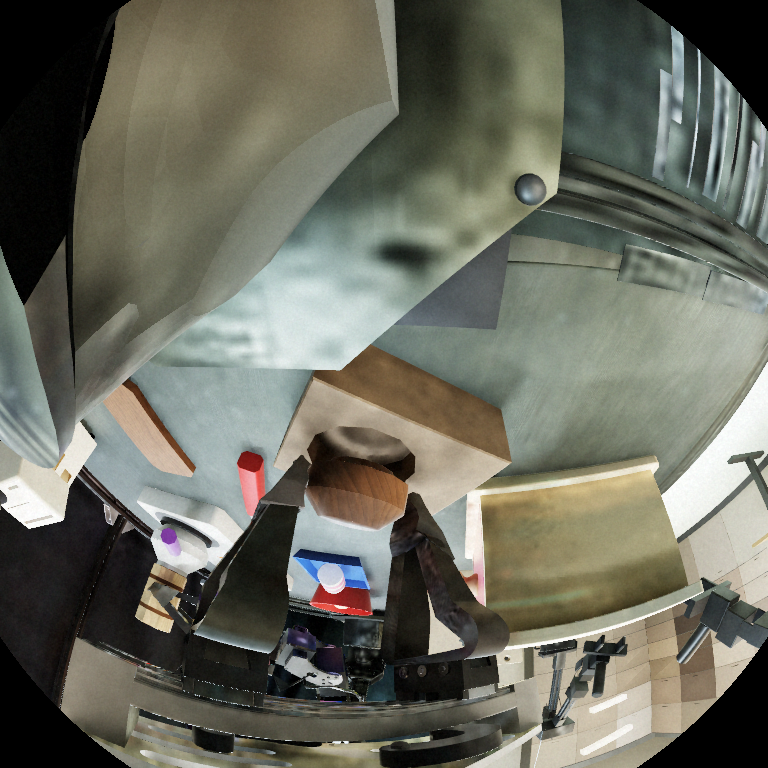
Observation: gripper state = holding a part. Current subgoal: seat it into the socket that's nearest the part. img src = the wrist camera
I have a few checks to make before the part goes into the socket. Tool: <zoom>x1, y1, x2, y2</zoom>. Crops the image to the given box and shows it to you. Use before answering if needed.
<zoom>210, 380, 440, 610</zoom>
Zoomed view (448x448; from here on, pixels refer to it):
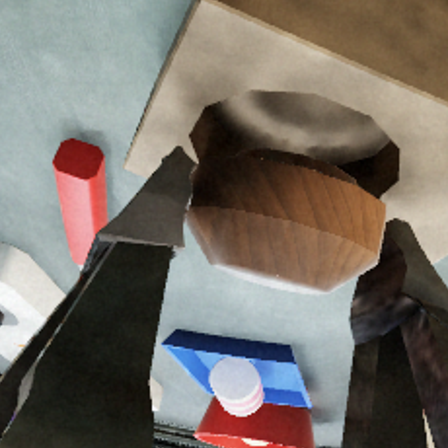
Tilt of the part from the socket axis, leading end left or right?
right
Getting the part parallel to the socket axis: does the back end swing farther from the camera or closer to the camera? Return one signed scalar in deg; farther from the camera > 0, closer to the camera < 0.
-15
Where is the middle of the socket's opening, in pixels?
[294, 160]
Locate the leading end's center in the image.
[295, 173]
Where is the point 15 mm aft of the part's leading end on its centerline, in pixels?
[279, 236]
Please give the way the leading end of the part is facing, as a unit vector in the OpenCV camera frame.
[0.20, -0.81, 0.55]
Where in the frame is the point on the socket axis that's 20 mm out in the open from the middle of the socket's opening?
[280, 236]
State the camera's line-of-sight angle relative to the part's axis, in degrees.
73
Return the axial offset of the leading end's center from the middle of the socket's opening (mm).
4
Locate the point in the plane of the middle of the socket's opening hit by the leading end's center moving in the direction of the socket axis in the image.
[298, 159]
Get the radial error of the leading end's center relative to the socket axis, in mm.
1
